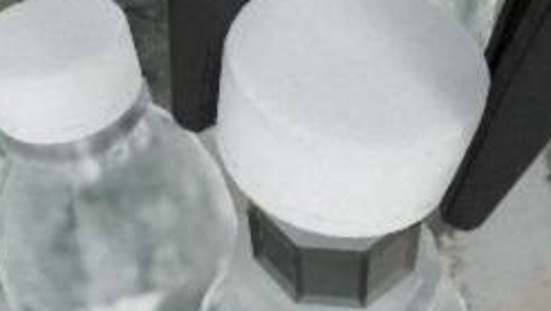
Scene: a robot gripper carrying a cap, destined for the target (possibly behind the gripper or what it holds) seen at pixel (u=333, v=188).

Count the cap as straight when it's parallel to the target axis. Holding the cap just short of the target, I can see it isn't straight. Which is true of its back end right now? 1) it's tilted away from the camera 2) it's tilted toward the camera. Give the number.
2

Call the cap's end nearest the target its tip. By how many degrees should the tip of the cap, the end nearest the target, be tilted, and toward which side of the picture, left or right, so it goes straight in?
9.8° to the right

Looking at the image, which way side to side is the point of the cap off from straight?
Left

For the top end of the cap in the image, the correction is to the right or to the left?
left
